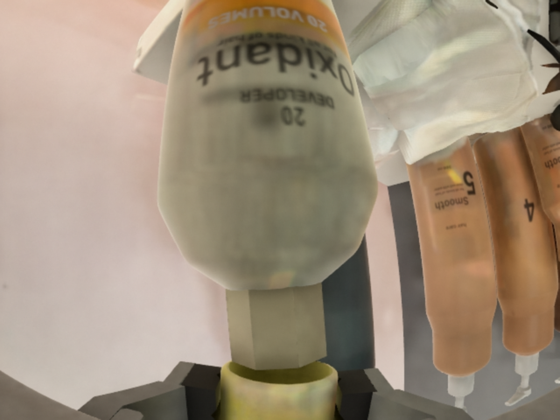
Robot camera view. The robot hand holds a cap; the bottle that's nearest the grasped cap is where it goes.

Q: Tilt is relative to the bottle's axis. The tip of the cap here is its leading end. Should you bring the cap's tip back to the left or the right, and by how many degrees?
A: The left, 7°
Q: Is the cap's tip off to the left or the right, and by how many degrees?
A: The right, 7°
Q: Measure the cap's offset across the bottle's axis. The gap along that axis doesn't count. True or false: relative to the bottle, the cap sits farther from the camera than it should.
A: False
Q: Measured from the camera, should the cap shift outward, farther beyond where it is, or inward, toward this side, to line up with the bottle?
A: Outward
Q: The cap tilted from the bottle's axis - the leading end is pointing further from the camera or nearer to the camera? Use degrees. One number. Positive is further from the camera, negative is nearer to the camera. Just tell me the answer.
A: 4
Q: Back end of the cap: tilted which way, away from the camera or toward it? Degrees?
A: Toward the camera, 4°
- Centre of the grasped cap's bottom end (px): [279, 367]
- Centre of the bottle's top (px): [279, 354]
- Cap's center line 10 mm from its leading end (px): [278, 398]
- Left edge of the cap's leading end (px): [221, 363]
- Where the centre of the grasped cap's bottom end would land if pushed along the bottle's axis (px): [278, 356]
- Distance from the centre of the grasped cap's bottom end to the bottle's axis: 1.7 mm
